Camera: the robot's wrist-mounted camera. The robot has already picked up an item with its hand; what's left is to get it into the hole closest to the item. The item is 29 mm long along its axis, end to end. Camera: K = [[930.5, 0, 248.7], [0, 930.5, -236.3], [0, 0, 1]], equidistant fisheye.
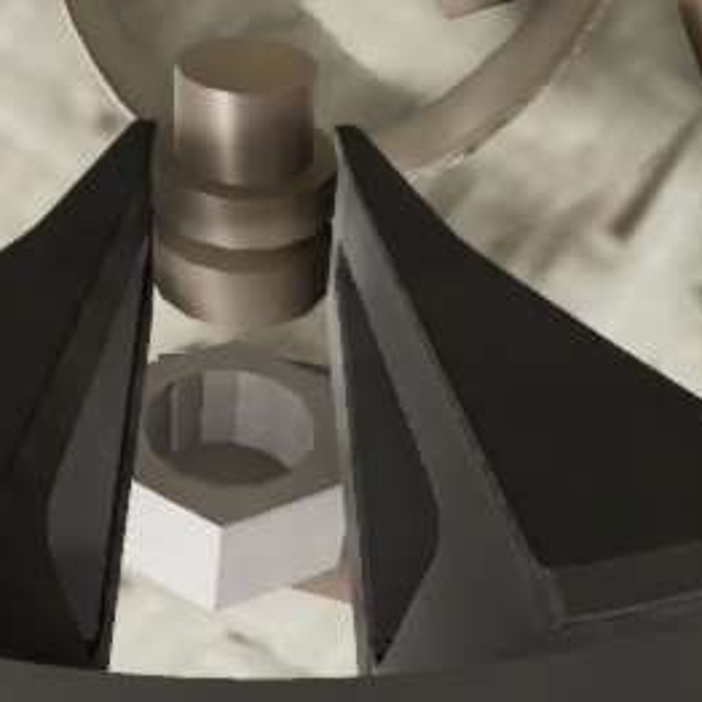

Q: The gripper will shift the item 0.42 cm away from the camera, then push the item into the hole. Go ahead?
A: Yes. It's already straight, so go ahead.
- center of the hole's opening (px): [229, 424]
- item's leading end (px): [240, 274]
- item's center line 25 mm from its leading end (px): [248, 98]
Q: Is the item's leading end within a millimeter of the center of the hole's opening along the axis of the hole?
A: no
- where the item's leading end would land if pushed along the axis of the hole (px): [227, 444]
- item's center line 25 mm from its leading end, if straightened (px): [253, 99]
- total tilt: 1°
